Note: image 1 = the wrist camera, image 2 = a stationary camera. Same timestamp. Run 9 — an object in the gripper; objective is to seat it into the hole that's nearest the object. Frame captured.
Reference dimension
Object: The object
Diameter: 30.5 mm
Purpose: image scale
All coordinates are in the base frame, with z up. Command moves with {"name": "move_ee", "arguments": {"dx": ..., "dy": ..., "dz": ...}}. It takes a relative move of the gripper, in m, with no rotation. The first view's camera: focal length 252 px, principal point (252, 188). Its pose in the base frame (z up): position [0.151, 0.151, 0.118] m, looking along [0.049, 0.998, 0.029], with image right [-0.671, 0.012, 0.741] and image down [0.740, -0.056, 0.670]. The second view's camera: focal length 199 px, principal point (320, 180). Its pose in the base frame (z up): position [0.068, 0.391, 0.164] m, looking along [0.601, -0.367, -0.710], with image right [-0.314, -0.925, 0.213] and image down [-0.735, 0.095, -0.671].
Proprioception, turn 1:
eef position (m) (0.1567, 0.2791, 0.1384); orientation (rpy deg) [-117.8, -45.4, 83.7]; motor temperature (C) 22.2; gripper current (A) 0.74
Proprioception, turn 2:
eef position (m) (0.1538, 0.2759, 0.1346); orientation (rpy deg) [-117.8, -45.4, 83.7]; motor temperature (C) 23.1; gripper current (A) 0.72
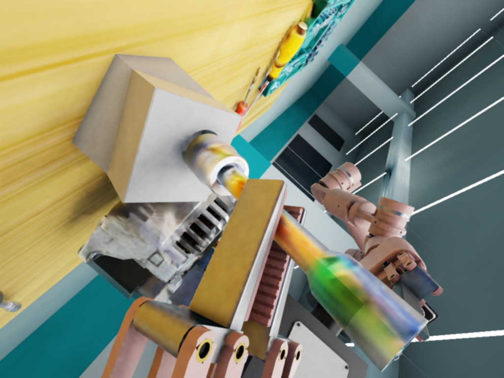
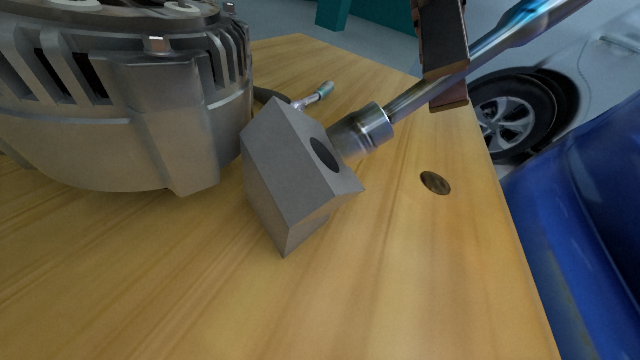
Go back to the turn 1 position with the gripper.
{"name": "move_ee", "arguments": {"dx": 0.0029, "dy": 0.0032, "dz": 0.0038}}
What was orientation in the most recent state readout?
[-117.8, -45.4, 83.7]
